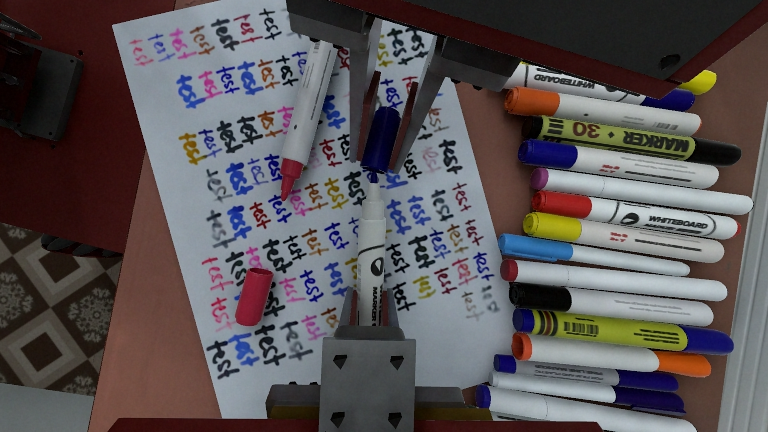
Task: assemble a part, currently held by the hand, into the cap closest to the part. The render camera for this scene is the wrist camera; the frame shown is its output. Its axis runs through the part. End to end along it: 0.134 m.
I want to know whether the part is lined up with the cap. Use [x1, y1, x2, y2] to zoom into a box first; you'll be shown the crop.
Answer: [330, 130, 430, 230]
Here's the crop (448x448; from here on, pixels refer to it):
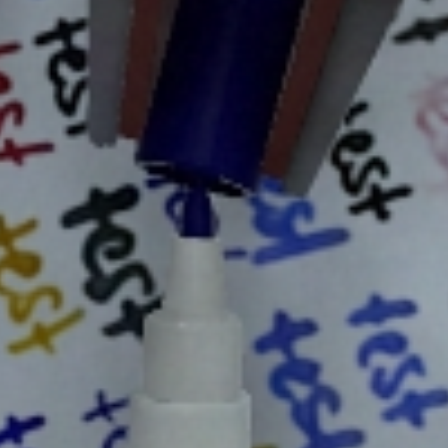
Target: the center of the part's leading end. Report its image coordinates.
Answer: (198, 182)
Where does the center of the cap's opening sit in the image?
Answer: (194, 180)
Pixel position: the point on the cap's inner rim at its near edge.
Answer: (196, 171)
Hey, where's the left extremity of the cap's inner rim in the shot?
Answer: (142, 165)
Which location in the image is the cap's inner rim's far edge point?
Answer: (192, 188)
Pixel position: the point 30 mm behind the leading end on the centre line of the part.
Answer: (189, 416)
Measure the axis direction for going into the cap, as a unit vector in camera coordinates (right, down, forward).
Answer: [0.26, -0.97, 0.01]
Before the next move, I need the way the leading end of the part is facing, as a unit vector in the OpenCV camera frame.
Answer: [0.05, -0.98, -0.19]
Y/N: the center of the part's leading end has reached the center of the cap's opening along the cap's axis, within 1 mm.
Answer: Yes
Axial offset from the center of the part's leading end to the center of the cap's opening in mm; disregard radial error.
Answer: 0 mm
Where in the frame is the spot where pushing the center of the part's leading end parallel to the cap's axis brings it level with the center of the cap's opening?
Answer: (199, 180)
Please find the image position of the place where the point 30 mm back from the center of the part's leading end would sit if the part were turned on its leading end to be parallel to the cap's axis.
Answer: (136, 414)
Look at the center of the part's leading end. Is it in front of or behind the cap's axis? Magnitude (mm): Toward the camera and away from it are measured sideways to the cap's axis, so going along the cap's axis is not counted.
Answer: Hard to tell from this view: probably between 9 mm in front and 7 mm behind. A closer look or another angle would help.
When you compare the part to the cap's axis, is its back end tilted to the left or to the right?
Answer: Right
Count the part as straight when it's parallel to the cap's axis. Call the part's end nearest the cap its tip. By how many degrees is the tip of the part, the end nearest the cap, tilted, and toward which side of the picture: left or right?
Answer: 13° to the left
